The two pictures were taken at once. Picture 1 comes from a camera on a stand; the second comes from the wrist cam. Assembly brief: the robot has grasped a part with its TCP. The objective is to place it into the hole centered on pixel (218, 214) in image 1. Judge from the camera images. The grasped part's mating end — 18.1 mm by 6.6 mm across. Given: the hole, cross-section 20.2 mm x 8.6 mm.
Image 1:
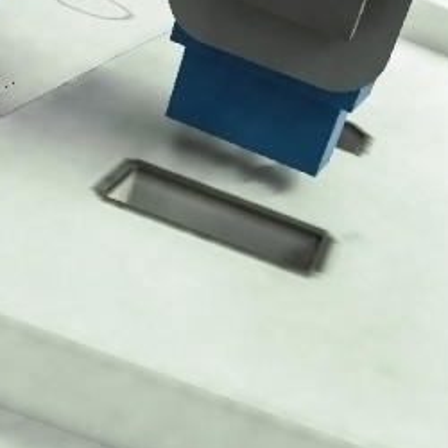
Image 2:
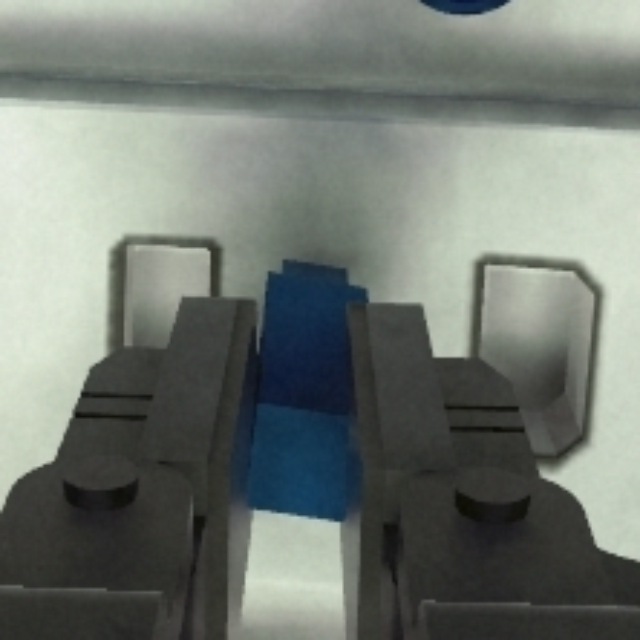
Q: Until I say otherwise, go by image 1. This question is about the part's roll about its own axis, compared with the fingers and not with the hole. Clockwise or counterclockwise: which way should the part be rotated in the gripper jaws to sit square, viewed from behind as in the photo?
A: Counterclockwise

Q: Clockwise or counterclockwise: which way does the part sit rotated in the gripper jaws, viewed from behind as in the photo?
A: Clockwise

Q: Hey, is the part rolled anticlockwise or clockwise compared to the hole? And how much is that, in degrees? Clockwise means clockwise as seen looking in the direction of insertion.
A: Clockwise, 4.3°

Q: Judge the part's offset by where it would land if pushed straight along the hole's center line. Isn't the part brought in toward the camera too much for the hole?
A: No

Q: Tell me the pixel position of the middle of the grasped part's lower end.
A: (249, 139)

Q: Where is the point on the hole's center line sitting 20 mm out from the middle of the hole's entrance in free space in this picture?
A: (284, 25)

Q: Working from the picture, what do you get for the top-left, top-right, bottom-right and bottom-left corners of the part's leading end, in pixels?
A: (164, 115), (186, 102), (329, 161), (316, 178)

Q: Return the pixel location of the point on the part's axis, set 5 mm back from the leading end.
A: (263, 99)

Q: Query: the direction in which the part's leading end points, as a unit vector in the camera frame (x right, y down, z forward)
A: [-0.36, 0.89, 0.27]

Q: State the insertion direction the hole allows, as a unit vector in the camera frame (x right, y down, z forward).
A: [-0.36, 0.89, 0.27]

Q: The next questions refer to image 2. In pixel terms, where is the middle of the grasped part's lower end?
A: (304, 348)

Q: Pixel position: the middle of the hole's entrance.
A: (164, 343)

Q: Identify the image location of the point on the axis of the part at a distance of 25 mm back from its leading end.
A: (304, 458)

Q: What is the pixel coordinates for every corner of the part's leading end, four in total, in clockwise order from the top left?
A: (282, 258), (348, 266), (325, 436), (261, 429)

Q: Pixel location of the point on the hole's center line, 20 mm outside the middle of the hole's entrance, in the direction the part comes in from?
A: (147, 425)

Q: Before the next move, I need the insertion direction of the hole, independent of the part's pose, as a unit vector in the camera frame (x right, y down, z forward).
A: [0.01, -0.21, 0.98]

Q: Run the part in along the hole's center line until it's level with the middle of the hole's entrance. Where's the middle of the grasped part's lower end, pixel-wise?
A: (304, 337)

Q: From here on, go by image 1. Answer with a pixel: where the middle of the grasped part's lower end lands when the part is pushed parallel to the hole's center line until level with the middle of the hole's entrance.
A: (240, 163)
